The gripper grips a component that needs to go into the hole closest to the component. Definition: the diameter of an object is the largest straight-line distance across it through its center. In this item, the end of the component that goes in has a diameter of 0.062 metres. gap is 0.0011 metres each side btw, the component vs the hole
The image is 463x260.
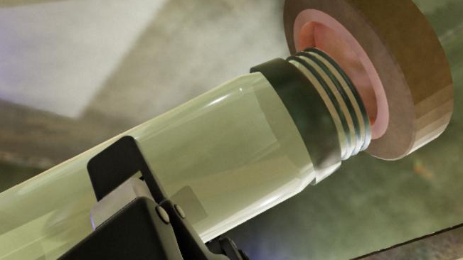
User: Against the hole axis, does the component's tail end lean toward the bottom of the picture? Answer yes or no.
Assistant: no

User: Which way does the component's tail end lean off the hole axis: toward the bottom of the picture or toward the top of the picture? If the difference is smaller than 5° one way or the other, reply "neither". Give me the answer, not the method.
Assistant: neither

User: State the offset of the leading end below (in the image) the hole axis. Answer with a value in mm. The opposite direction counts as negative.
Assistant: +10.0

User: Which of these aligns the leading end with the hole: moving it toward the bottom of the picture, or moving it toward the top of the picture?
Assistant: up

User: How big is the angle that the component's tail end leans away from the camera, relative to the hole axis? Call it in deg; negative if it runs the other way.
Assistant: -2

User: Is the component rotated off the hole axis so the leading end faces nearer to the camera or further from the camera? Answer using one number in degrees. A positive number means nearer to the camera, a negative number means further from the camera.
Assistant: -2

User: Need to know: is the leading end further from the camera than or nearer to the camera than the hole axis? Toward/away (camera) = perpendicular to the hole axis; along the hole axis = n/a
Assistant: further

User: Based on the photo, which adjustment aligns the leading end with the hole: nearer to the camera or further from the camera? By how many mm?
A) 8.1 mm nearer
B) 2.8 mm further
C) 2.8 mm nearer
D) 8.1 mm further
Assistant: C

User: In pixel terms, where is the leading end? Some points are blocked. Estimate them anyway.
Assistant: (331, 98)

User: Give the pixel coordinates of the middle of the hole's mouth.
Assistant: (332, 76)

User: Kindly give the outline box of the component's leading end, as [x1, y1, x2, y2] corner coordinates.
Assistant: [300, 46, 372, 150]

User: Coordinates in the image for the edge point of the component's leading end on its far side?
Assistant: (314, 106)

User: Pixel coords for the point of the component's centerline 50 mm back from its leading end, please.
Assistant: (250, 140)

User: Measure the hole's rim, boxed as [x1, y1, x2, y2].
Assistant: [299, 21, 377, 128]

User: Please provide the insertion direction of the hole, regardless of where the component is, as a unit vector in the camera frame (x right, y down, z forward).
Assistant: [0.87, -0.49, 0.04]

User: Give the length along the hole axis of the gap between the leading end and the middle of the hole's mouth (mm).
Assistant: 6.0 mm

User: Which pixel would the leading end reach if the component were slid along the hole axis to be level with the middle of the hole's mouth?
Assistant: (340, 93)
